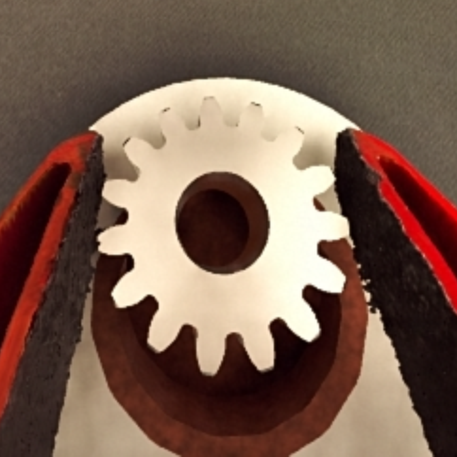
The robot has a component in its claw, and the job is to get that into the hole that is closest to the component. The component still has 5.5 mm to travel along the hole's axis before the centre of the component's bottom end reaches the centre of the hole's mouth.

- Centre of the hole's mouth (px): (227, 305)
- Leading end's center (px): (213, 227)
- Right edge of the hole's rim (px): (341, 306)
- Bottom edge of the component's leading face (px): (217, 347)
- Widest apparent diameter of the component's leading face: 220 px
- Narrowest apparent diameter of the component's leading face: 198 px
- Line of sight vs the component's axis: 4 degrees
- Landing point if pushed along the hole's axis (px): (211, 222)
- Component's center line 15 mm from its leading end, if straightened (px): (218, 243)
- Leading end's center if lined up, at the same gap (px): (230, 314)

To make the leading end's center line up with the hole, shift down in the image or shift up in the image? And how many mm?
17 mm down

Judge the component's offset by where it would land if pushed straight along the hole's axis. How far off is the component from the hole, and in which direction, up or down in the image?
17 mm up

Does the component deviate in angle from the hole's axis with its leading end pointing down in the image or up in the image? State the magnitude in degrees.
13 degrees down

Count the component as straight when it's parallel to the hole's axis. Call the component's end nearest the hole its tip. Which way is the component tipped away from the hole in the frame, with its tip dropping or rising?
dropping

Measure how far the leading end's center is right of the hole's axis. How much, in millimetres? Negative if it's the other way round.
-3
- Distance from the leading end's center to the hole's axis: 17 mm
